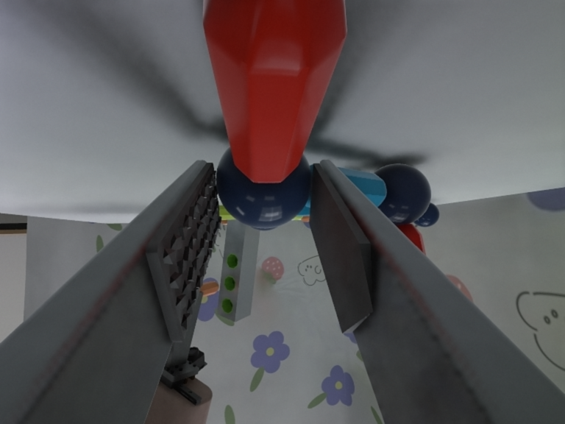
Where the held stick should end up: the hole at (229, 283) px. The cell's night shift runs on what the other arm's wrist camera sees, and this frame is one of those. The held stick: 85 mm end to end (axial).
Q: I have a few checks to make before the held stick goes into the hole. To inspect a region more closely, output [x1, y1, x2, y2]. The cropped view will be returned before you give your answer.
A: [170, 250, 270, 350]
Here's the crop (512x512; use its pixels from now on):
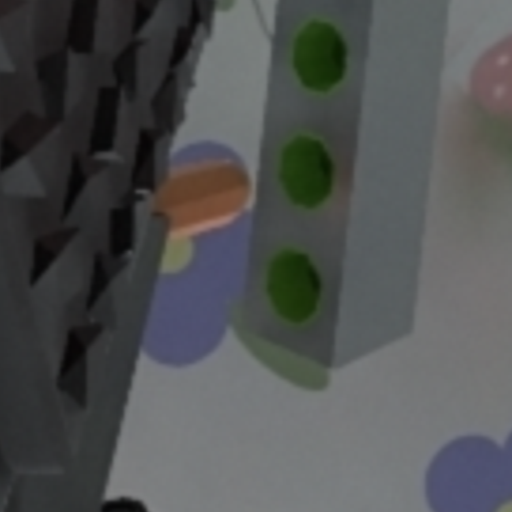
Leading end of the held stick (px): [238, 186]
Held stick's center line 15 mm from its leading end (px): [198, 196]
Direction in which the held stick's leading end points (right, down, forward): [0.52, 0.06, 0.85]
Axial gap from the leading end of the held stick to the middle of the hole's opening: 13.9 mm
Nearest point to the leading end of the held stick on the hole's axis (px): [271, 180]
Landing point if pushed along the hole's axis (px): [272, 176]
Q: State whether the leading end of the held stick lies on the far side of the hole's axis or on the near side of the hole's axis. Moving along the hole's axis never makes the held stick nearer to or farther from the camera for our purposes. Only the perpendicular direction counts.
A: Far side
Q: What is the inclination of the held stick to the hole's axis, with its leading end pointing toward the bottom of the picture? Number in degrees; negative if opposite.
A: 0
